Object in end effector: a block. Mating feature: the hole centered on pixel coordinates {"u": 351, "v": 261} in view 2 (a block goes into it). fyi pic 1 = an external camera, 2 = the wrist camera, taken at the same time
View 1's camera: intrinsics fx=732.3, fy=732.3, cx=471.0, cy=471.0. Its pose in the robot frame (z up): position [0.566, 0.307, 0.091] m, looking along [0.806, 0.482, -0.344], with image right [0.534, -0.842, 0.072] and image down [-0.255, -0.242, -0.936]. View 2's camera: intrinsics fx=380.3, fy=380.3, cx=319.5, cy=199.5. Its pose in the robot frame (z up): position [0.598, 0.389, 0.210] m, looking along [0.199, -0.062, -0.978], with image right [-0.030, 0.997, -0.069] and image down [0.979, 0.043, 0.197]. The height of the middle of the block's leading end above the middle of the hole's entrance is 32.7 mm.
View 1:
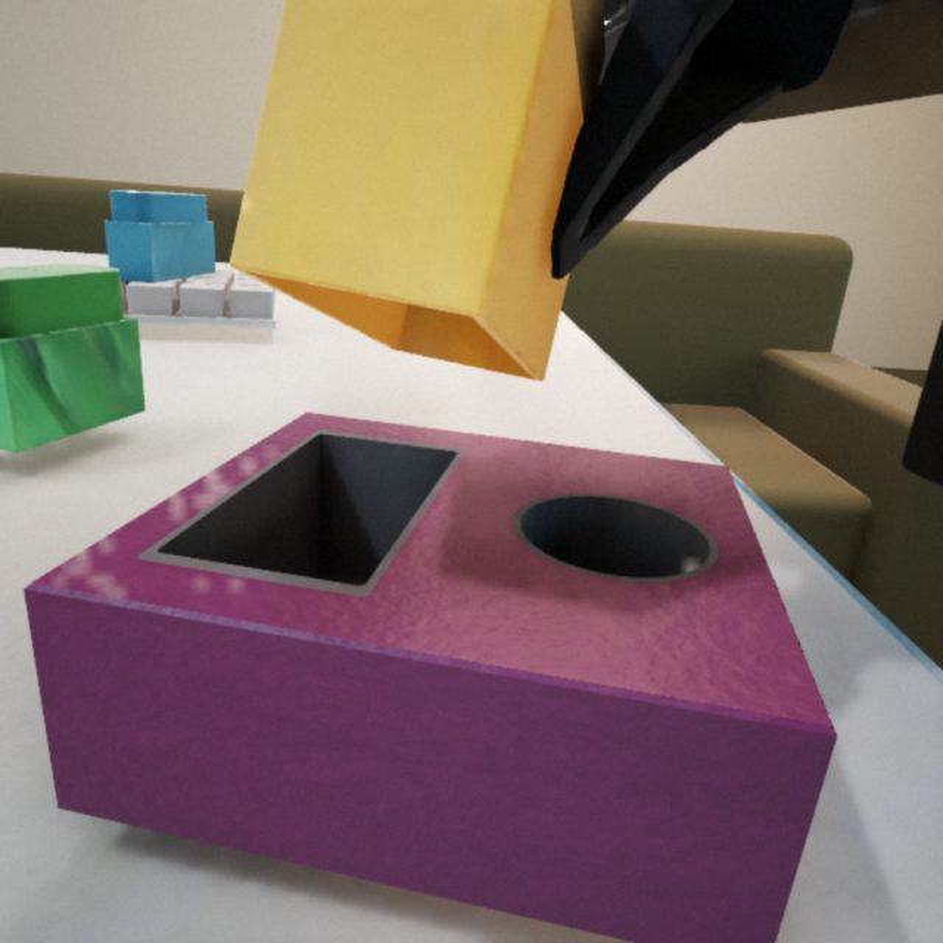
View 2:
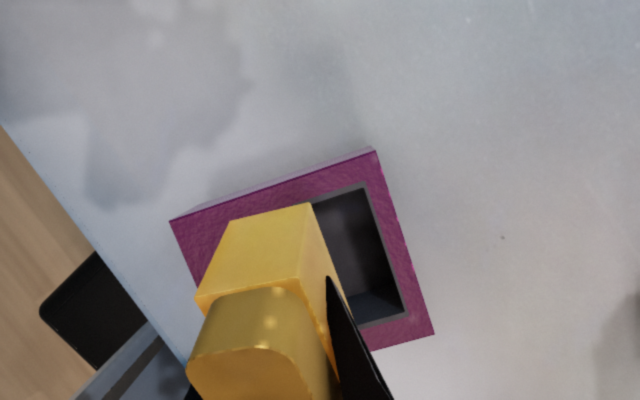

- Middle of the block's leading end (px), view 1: (424, 338)
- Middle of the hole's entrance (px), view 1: (336, 492)
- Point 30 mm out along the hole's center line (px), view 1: (338, 331)
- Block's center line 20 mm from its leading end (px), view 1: (453, 207)
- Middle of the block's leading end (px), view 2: (296, 276)
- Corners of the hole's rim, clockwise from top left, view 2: (295, 209), (363, 187), (405, 311), (340, 330)
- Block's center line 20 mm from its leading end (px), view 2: (290, 315)
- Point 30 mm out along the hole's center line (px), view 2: (352, 288)
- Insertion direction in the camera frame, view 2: [0.07, -0.20, 0.98]
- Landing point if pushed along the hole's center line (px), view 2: (305, 249)
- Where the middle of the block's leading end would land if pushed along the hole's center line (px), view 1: (414, 533)
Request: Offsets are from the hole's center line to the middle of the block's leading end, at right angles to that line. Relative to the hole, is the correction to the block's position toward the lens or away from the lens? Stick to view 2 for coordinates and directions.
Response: Away from the lens
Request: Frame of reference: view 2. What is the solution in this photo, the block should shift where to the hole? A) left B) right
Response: B
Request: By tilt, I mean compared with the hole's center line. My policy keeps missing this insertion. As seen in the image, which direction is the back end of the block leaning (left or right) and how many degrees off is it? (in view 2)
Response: Right, 3 degrees
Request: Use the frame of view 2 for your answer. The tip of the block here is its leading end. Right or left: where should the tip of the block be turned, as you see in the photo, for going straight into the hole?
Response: right
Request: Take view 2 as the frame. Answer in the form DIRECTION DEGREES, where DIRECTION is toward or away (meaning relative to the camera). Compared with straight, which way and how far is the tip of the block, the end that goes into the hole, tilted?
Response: toward 19
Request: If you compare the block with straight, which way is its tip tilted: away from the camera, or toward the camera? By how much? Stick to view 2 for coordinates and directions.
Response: Toward the camera, 19 degrees
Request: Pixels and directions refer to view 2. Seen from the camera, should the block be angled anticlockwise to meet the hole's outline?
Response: Yes
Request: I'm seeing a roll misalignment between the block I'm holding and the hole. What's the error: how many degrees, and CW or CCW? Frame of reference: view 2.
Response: 3° CW
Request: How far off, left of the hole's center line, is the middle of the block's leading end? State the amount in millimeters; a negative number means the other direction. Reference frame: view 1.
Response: -13.8
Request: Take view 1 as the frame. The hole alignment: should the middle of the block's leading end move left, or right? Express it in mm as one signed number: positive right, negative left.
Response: -13.8
